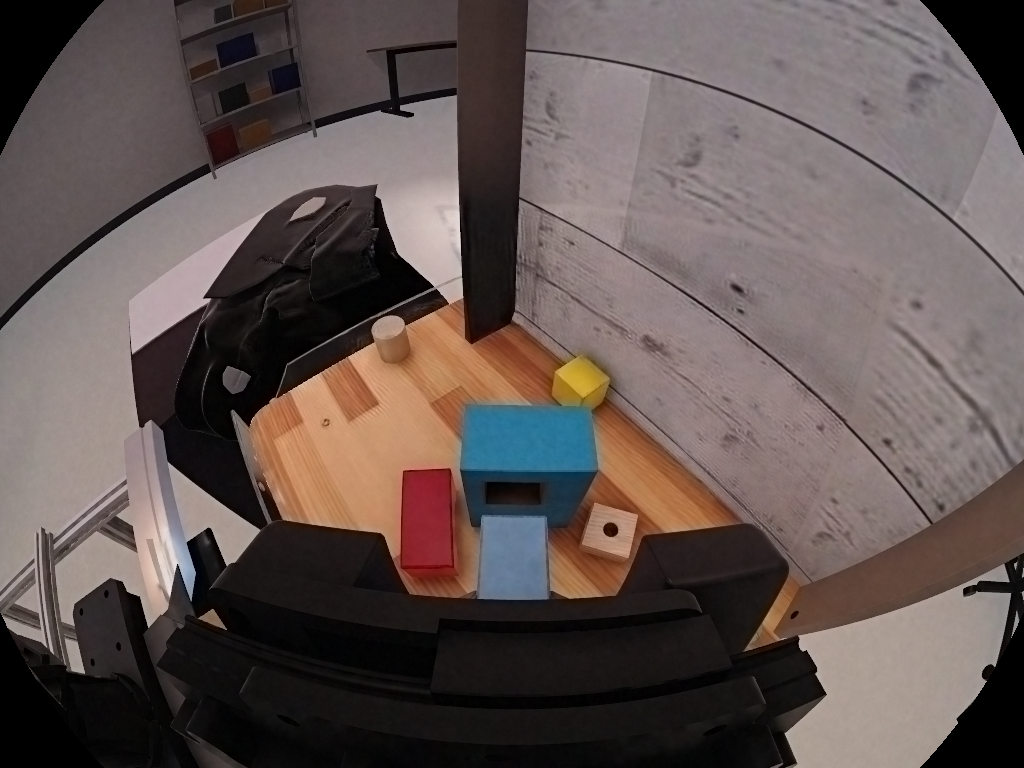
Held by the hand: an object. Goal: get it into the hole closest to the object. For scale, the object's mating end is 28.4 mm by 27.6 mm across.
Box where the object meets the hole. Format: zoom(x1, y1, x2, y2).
zoom(380, 430, 620, 670)
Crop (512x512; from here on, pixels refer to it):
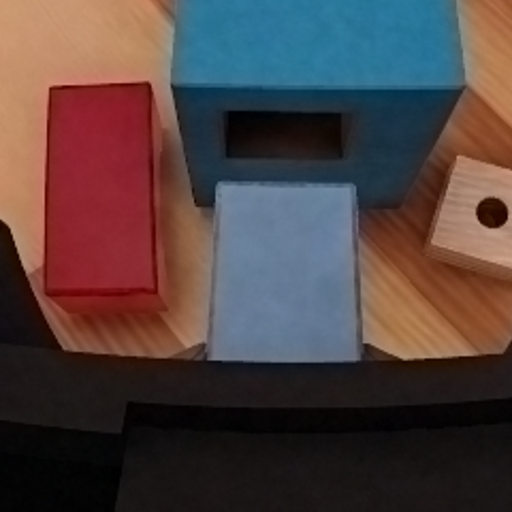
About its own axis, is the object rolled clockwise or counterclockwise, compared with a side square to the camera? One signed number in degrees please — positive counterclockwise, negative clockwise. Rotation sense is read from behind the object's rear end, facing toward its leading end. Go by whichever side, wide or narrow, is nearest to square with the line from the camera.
-1
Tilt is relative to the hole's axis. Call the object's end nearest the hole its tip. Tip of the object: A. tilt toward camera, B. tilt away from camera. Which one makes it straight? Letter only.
A
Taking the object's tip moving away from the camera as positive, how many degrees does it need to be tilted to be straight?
-13°
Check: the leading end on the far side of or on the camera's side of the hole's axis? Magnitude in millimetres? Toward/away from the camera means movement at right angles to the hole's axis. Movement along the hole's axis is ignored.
6.7 mm to the camera's side
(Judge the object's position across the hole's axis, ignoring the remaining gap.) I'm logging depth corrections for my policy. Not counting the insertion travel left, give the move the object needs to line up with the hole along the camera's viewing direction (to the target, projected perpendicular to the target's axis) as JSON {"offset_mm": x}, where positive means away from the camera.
{"offset_mm": 6.7}
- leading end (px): (285, 213)
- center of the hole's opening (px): (286, 137)
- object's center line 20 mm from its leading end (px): (284, 298)
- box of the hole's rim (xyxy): [222, 110, 355, 159]
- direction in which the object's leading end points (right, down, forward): [0.01, -0.63, 0.77]
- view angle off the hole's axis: 68°
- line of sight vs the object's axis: 61°
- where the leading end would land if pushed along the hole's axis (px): (285, 125)
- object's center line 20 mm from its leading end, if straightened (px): (285, 304)
